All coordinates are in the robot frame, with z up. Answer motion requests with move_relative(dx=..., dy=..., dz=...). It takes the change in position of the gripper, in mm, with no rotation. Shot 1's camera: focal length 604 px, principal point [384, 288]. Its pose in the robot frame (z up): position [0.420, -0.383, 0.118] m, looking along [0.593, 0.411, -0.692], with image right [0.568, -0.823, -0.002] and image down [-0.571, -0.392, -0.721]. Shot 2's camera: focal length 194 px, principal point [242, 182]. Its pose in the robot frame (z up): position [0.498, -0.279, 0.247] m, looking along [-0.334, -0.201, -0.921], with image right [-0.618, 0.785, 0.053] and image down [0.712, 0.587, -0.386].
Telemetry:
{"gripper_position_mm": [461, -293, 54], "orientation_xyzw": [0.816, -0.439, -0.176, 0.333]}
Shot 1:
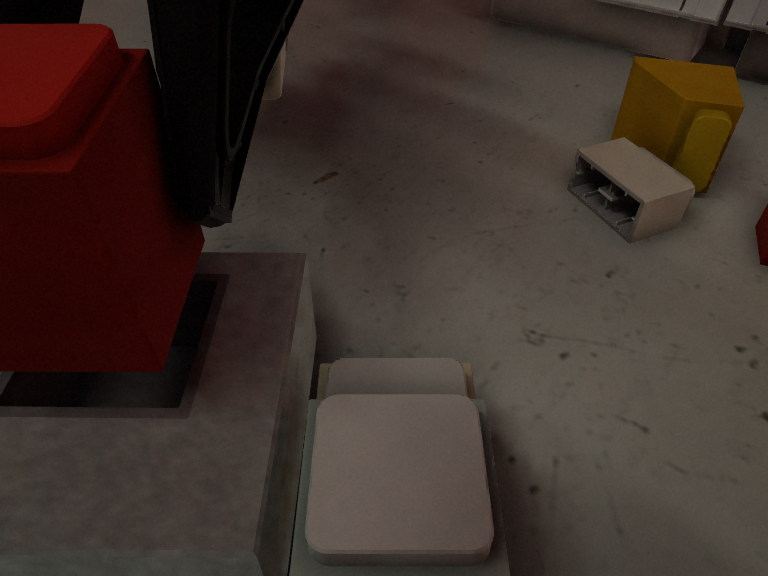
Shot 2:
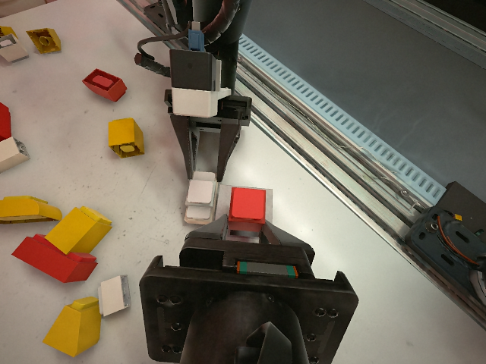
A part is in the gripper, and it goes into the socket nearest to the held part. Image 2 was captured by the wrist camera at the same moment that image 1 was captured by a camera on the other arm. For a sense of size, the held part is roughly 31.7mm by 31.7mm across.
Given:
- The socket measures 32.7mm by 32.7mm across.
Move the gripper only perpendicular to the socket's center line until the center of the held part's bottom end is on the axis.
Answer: move_relative(dx=2, dy=3, dz=0)
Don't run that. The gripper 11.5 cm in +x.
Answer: move_relative(dx=115, dy=0, dz=0)
